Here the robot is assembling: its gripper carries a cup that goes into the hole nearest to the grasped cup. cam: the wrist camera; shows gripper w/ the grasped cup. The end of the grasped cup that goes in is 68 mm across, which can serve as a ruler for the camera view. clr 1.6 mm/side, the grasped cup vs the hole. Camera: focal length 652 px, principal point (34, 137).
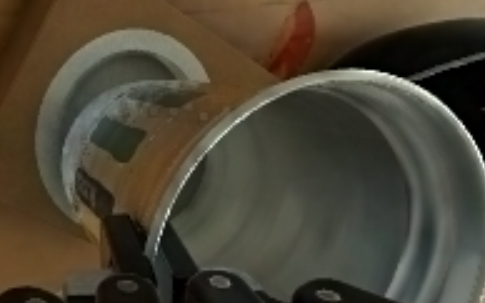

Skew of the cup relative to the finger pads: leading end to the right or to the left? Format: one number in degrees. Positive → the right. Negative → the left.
-11.4

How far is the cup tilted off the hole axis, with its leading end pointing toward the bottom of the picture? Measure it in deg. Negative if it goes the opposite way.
-3.2

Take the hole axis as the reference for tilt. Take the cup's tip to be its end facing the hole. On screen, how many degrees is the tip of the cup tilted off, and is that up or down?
3.2°, up

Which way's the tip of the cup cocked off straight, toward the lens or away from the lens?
Away

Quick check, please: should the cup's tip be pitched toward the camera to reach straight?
Yes

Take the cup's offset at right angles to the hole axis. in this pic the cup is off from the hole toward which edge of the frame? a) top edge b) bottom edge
b

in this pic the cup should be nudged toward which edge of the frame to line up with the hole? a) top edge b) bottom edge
a

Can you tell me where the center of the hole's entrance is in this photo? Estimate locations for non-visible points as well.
(131, 134)

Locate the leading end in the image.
(135, 160)

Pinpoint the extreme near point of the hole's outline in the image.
(61, 107)

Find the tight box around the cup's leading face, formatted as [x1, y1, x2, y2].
[60, 82, 207, 234]

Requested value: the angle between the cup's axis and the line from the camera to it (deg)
25.5°

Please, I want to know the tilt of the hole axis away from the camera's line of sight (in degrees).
32.2°

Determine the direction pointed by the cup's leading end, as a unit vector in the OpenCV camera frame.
[-0.23, -0.19, 0.96]

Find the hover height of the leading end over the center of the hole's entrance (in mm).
7 mm

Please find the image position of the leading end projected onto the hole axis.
(139, 136)

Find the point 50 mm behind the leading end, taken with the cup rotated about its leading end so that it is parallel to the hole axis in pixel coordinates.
(209, 190)

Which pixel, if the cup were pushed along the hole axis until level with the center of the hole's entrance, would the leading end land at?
(127, 156)
